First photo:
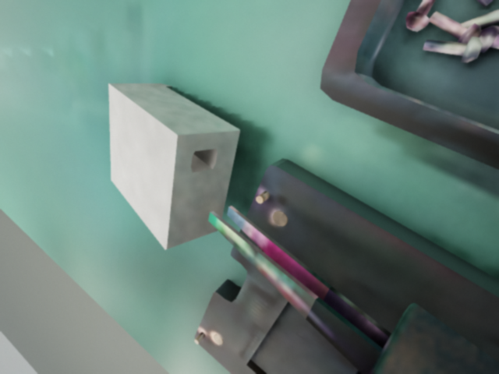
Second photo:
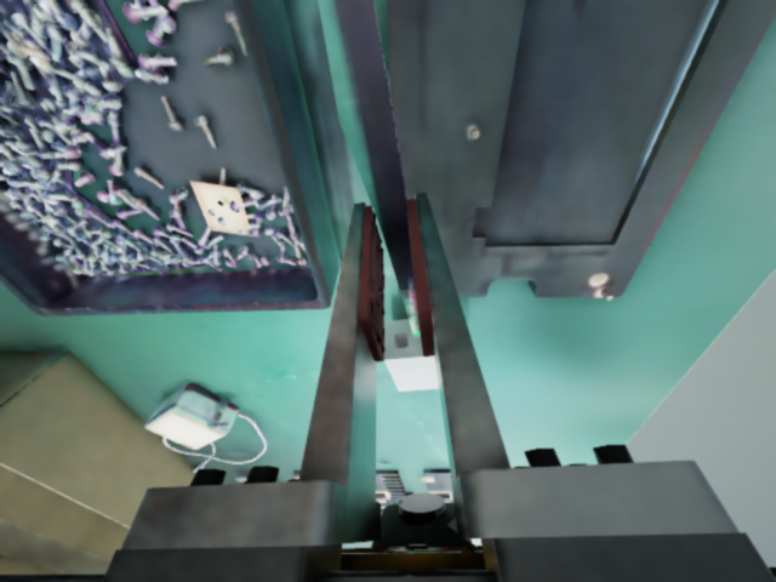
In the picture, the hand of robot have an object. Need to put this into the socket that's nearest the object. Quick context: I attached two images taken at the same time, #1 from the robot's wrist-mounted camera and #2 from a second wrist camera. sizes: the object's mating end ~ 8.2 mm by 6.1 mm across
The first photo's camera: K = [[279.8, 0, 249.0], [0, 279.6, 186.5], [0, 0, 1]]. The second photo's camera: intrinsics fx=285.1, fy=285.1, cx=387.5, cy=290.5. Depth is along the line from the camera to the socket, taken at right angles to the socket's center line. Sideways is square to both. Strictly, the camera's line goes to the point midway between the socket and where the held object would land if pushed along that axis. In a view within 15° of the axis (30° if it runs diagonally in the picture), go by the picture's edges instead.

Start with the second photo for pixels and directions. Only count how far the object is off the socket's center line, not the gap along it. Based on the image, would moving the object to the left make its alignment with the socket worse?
No
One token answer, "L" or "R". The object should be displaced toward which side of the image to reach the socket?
L
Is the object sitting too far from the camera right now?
No
